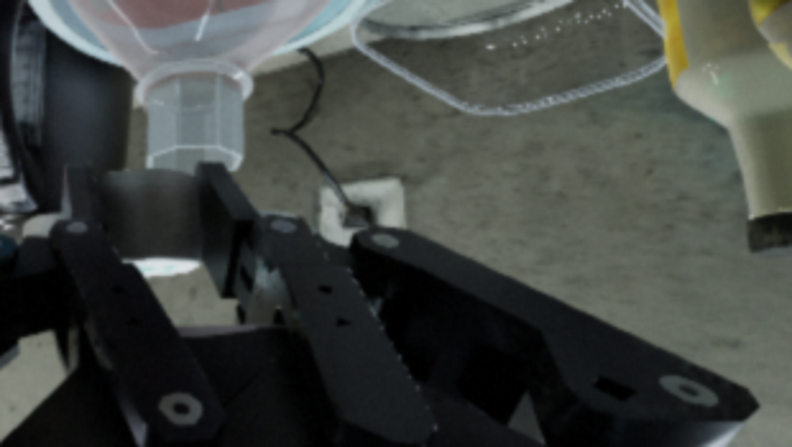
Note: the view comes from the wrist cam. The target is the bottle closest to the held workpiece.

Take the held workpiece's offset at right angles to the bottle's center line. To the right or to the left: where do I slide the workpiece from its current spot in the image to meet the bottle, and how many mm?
To the right, 15 mm
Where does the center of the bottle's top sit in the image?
(192, 163)
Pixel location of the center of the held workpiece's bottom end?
(138, 186)
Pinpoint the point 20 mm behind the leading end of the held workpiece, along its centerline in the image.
(141, 256)
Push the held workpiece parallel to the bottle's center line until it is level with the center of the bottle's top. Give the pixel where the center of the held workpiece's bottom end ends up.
(139, 162)
